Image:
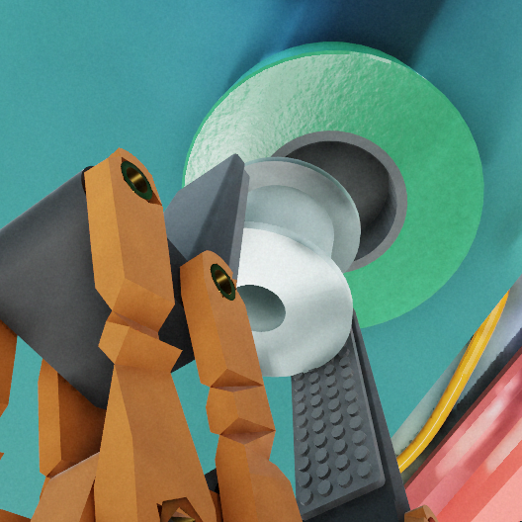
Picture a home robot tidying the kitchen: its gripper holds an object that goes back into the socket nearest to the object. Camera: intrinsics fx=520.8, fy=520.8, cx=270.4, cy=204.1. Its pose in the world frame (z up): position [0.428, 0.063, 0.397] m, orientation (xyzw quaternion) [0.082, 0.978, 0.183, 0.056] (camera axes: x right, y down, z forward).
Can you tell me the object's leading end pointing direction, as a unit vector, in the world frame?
[-0.15, -0.13, -0.98]
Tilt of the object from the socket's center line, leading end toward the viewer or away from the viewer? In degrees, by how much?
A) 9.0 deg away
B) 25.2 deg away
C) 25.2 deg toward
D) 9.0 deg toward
D
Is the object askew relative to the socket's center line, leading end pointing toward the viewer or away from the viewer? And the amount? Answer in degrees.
Toward, 9.0 deg
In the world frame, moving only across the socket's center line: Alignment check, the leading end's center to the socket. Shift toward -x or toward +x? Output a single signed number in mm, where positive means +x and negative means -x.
-14.6
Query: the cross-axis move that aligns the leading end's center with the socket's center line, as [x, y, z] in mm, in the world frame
[-14.6, 8.0, 0.0]
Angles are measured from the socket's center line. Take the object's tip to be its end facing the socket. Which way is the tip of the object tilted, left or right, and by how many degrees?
Right, 6.8 degrees
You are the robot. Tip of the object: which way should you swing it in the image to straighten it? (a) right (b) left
b
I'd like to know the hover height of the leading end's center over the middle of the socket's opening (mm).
32.2 mm
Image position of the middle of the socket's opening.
(328, 206)
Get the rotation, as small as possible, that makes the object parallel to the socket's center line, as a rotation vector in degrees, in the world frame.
[8, -8, 0]
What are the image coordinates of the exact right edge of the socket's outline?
(396, 208)
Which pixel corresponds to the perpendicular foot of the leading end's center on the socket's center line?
(331, 243)
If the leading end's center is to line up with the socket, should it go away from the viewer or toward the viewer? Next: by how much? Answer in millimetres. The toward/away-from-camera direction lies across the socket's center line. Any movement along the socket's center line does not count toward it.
Away, 5.0 mm
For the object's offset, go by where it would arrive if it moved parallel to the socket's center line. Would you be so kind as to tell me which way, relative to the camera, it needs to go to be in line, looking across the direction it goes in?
Away from the camera
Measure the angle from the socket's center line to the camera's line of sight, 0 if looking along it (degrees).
21.8 deg
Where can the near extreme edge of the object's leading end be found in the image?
(281, 156)
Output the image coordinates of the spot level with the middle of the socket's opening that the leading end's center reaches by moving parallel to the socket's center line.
(287, 192)
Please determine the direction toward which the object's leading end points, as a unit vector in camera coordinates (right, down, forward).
[0.20, -0.50, 0.84]
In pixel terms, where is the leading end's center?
(282, 226)
